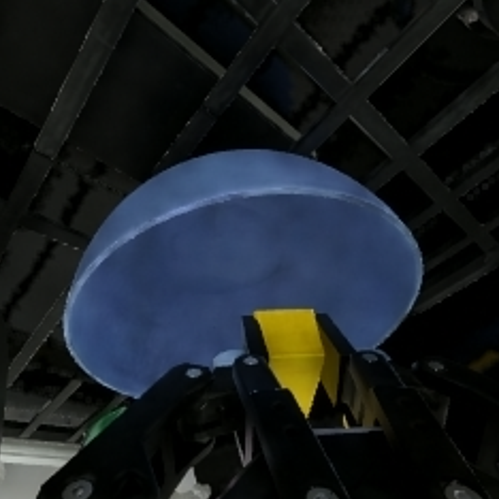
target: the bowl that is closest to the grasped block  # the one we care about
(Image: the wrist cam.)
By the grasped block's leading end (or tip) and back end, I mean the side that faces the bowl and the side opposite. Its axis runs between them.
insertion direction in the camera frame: [-0.14, -0.76, 0.63]

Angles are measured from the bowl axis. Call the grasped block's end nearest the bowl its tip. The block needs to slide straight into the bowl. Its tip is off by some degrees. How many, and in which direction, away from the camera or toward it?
8 degrees, away from the camera.

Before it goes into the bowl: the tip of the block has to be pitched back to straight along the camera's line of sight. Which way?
Toward the lens

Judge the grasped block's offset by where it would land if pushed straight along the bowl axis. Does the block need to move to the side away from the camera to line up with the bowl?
No

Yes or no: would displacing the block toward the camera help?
Yes
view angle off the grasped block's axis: 55°
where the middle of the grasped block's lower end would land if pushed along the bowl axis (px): (268,342)
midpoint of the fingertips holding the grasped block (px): (283,335)
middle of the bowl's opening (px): (247,331)
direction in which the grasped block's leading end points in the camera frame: [-0.06, -0.69, 0.72]
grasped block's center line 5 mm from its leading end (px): (275,372)

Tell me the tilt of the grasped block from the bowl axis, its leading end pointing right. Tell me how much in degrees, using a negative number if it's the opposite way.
+3

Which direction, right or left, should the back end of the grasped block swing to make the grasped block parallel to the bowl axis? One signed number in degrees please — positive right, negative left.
+3

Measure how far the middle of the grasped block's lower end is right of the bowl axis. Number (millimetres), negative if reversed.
+8.8

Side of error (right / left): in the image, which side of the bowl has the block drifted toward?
Right
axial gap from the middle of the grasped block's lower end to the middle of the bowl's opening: 13.0 mm
